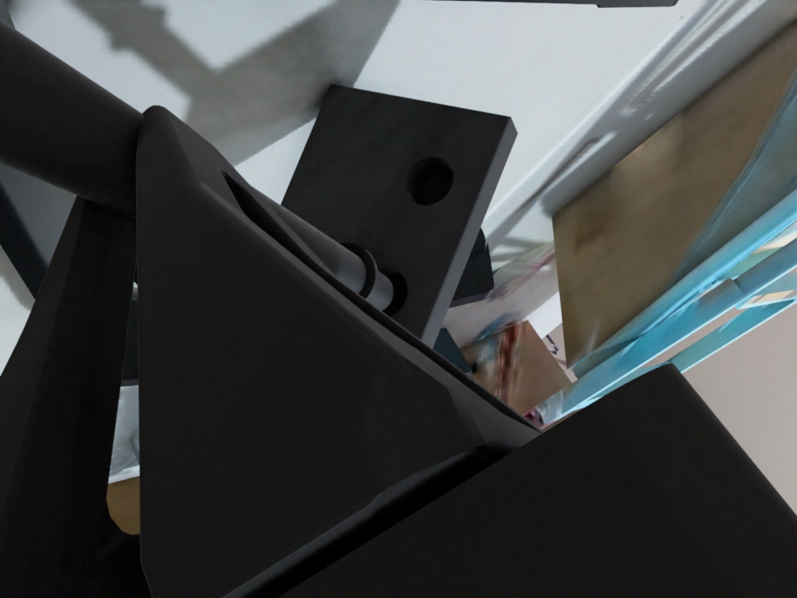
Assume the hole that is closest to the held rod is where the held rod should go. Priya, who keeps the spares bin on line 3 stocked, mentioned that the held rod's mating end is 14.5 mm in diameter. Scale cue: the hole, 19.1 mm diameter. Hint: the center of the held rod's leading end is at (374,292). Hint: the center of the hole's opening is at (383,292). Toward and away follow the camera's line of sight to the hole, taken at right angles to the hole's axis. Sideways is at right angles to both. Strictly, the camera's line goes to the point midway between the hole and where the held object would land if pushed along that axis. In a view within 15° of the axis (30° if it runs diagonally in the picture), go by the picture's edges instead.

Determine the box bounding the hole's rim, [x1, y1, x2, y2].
[360, 267, 407, 318]
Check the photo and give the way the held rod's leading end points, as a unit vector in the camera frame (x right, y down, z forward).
[0.29, 0.16, 0.94]
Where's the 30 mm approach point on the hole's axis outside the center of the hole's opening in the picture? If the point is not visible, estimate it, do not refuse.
(344,272)
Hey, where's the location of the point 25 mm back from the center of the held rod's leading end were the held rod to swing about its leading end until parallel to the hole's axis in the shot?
(340,276)
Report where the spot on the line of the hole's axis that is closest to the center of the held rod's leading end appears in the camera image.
(376,289)
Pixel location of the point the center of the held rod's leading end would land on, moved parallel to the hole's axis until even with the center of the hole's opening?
(380,296)
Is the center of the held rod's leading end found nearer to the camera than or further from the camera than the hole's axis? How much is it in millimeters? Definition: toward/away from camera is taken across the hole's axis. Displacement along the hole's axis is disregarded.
0.2 mm further
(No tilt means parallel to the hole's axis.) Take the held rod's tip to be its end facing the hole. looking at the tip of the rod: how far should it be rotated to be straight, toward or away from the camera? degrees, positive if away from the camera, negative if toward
-7°
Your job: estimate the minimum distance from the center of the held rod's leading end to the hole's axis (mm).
1.6
